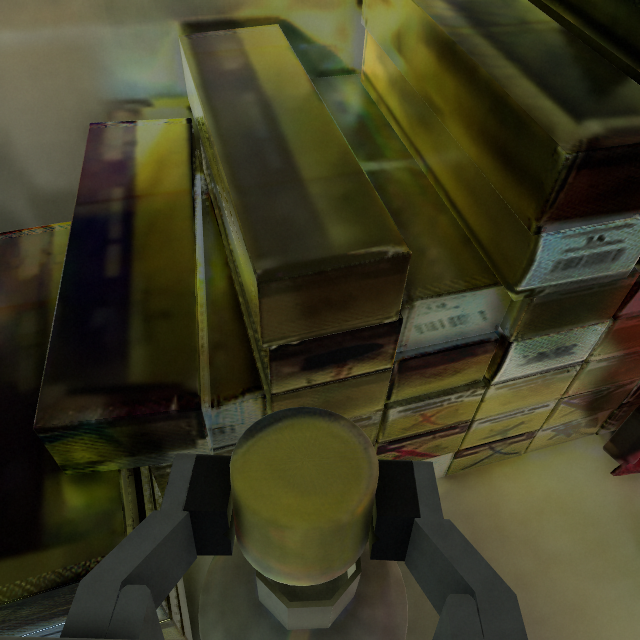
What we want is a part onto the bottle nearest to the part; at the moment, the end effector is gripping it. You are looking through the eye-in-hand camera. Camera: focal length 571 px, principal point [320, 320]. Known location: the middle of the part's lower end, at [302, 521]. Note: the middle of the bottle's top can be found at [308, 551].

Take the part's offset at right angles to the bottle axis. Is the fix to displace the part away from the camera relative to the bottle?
No
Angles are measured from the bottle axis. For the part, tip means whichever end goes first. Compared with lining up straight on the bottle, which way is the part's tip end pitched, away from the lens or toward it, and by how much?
Toward the lens, 10°
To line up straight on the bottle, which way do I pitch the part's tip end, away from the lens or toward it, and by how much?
Away from the lens, 10°
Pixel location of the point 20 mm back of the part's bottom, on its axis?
[304, 472]
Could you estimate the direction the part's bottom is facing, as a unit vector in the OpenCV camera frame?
[-0.04, 0.78, 0.62]
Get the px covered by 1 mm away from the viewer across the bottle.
4.0
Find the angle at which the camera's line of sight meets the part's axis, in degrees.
32 degrees
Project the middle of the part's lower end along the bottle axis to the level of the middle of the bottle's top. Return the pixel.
[302, 532]
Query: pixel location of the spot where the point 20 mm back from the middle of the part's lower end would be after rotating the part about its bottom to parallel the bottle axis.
[304, 487]
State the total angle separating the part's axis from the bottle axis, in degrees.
10 degrees
